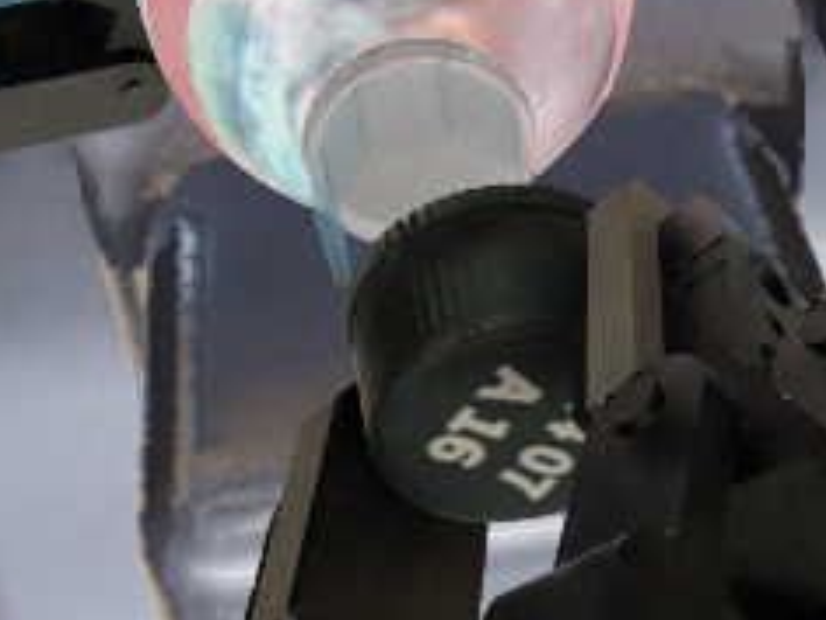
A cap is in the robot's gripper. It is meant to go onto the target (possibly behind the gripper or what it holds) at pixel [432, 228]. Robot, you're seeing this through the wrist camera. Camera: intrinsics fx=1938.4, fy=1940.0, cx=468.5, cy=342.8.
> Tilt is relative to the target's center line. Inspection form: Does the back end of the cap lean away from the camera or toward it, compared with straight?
The back end leans 6° away from the camera.

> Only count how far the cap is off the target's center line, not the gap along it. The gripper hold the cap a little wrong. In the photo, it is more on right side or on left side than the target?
Right side
